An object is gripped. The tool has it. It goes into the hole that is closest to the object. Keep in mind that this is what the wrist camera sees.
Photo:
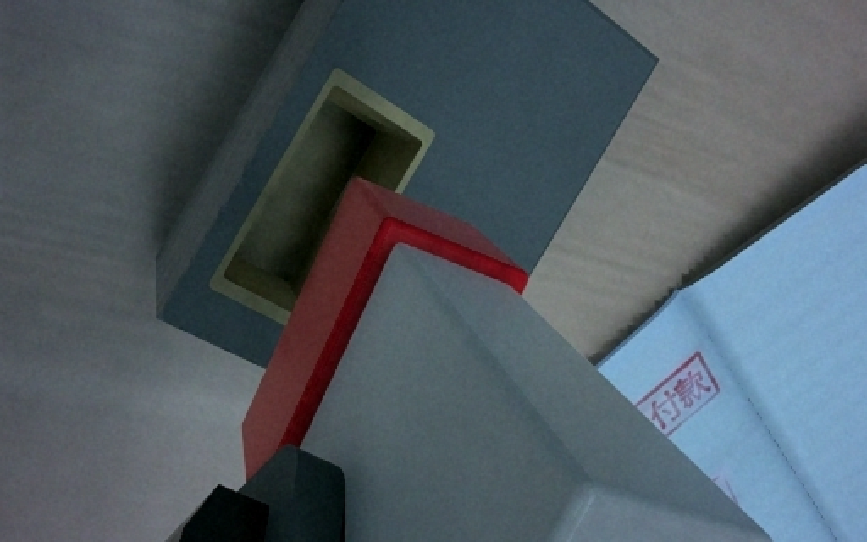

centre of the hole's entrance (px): (324, 208)
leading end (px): (356, 326)
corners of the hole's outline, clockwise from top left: (334, 83), (423, 142), (316, 324), (221, 277)
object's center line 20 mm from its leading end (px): (387, 394)
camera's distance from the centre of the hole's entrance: 14.3 cm
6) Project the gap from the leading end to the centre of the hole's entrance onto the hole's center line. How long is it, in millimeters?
Hard to tell from nearly end-on: probably 25 to 40 mm. A side view would settle it.
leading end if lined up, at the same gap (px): (382, 252)
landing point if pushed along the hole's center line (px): (306, 264)
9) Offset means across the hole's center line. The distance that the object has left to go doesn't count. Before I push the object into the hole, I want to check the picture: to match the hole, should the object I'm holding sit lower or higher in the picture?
higher
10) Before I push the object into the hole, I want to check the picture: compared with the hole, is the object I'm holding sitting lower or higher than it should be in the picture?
lower
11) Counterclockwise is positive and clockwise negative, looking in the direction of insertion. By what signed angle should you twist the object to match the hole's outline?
-8°
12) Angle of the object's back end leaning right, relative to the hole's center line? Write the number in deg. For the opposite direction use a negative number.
-4
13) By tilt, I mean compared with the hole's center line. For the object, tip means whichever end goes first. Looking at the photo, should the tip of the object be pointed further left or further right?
It should be pointed further left.
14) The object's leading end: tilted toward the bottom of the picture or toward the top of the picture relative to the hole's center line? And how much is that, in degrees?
5° up
